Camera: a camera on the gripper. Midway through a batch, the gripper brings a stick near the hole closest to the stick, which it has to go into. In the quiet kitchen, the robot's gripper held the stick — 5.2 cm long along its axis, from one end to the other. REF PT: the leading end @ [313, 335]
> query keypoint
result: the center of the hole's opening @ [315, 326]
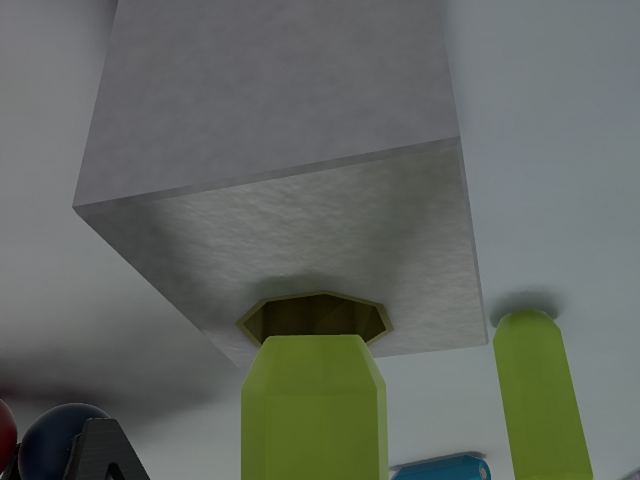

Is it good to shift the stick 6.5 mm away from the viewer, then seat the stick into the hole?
No. Tilt the stick's tail end 24° toward the viewer, pivoting on its leading end. Then make that move, and push it straight in.

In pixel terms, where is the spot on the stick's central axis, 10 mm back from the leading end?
[314, 409]

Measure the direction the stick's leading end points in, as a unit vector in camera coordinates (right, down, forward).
[-0.01, -0.99, 0.15]

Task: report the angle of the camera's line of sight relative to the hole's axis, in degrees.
66°

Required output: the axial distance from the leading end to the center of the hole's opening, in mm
4.2 mm

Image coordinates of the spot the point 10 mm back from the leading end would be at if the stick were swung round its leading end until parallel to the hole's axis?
[314, 406]

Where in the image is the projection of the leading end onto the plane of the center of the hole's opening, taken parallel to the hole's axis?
[313, 307]
